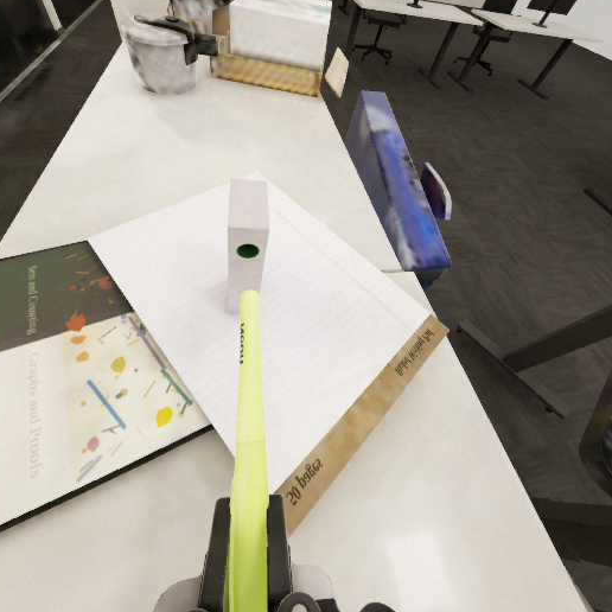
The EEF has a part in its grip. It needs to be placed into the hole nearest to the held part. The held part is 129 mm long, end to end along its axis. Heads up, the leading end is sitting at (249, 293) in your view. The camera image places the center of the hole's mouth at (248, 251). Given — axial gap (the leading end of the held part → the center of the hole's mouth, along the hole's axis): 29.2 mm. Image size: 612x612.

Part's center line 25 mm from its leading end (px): (249, 332)
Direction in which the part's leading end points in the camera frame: [-0.08, -0.80, 0.59]
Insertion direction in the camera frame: [-0.09, -0.81, 0.58]
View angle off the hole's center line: 50°
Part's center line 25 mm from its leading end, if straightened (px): (249, 332)
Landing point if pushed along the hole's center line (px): (249, 255)
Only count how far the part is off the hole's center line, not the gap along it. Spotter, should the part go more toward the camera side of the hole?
Yes
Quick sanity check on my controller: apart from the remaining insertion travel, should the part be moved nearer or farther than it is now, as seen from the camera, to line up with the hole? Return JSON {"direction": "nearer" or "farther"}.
{"direction": "nearer"}
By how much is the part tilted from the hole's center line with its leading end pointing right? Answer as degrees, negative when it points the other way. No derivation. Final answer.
0
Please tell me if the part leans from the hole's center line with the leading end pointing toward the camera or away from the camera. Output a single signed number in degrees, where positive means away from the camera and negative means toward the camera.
0
